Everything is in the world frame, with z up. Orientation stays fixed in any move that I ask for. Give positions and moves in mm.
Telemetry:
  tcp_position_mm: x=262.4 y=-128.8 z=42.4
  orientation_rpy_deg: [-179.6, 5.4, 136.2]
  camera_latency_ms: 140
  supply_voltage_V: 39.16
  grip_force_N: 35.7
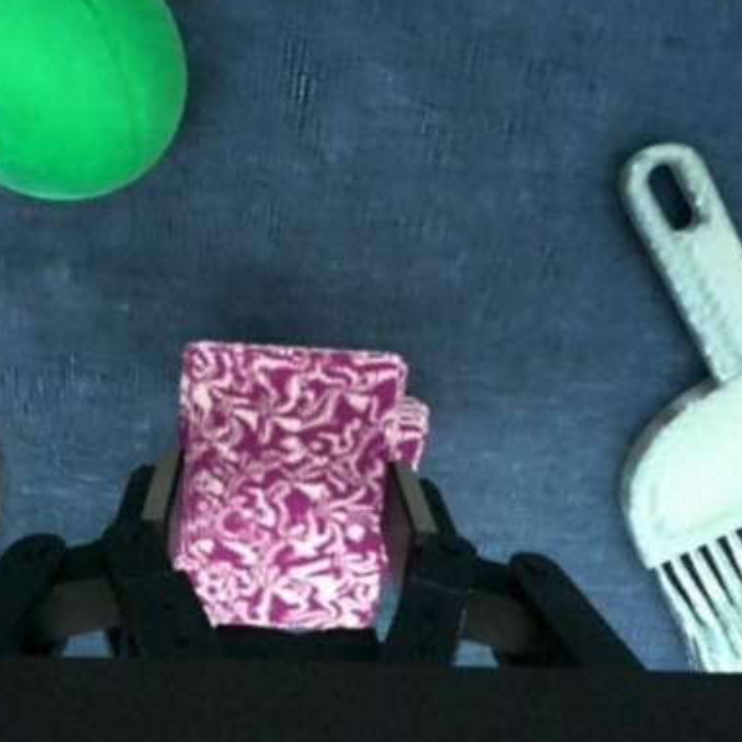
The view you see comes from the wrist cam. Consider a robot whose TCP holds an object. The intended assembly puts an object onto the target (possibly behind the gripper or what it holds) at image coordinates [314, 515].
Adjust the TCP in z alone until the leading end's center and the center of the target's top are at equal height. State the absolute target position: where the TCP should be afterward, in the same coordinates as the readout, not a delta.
x=262.4 y=-128.8 z=13.8
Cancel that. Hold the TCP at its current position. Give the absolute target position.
x=262.4 y=-128.8 z=42.4
